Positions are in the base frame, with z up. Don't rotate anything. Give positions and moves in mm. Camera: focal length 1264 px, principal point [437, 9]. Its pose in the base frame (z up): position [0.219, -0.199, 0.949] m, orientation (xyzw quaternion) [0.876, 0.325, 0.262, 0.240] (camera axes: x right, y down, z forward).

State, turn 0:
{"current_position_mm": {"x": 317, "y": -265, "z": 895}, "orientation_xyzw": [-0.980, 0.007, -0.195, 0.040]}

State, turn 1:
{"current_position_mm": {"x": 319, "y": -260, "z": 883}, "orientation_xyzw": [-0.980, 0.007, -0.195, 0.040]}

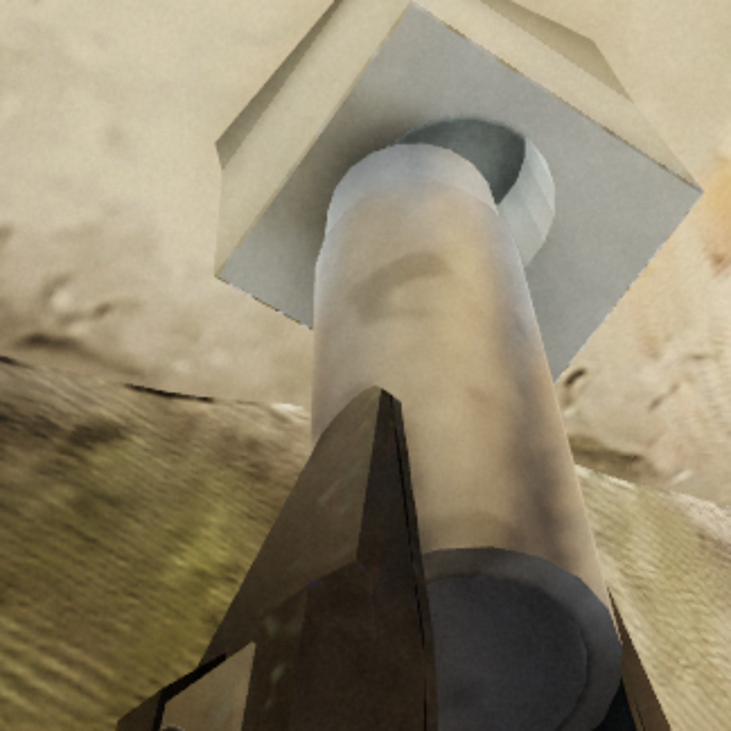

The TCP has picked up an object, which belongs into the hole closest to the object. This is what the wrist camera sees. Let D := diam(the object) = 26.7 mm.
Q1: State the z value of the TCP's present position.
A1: 883 mm
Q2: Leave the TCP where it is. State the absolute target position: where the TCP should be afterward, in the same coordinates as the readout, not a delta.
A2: {"x": 319, "y": -260, "z": 883}
